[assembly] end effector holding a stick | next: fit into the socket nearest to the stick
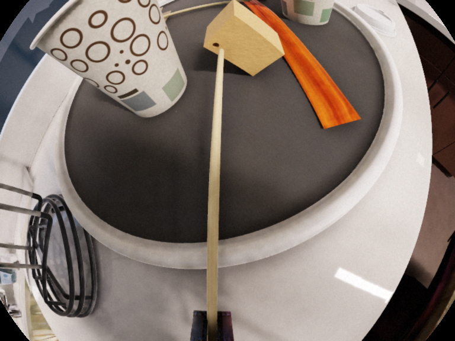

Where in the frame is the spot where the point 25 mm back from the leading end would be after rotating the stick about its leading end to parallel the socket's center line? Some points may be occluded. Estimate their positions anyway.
[220, 73]
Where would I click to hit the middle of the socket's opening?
[215, 45]
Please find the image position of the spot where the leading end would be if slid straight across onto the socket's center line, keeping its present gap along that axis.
[215, 49]
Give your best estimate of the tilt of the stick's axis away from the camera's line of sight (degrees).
37
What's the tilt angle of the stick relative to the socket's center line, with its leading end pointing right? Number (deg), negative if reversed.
1
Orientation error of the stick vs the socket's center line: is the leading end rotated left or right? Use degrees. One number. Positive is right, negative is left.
1
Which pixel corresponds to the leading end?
[221, 49]
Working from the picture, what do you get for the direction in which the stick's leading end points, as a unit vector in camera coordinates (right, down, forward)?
[0.02, -0.97, 0.25]
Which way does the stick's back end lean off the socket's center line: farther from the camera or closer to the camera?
Farther
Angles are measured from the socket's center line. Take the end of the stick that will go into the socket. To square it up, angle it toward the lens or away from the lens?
Away from the lens
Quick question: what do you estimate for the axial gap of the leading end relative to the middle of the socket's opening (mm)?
5.4
